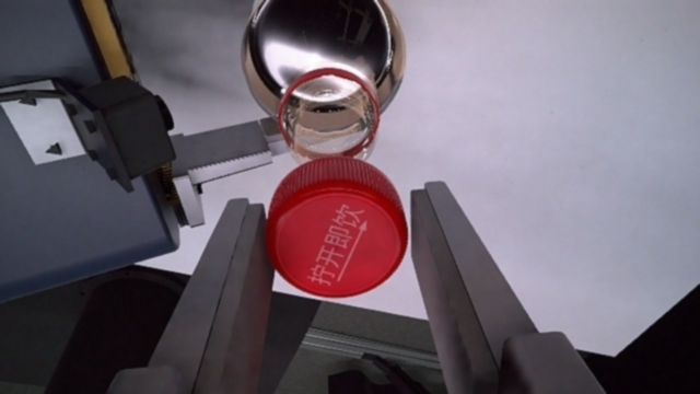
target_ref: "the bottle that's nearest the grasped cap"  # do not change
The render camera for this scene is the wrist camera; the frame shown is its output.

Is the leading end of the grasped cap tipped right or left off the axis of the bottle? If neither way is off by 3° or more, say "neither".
neither
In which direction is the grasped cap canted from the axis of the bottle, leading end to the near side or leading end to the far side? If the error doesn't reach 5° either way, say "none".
Far side
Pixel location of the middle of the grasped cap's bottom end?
[336, 215]
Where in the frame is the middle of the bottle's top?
[331, 140]
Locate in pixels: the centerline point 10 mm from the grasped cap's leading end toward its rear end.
[337, 240]
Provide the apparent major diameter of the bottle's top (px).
90 px
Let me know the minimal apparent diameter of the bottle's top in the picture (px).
77 px
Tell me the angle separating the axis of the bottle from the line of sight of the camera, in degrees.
30°
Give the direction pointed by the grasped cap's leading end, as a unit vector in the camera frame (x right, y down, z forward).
[-0.05, -0.48, 0.87]
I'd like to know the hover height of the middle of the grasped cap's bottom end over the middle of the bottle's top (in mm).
32.3 mm
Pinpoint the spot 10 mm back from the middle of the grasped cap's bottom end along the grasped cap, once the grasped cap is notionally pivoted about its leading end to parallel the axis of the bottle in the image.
[338, 245]
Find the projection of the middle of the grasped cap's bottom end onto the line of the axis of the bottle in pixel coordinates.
[336, 213]
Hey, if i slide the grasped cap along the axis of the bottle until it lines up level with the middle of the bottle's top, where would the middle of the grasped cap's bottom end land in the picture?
[330, 142]
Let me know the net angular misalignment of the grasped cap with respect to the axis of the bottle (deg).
8°
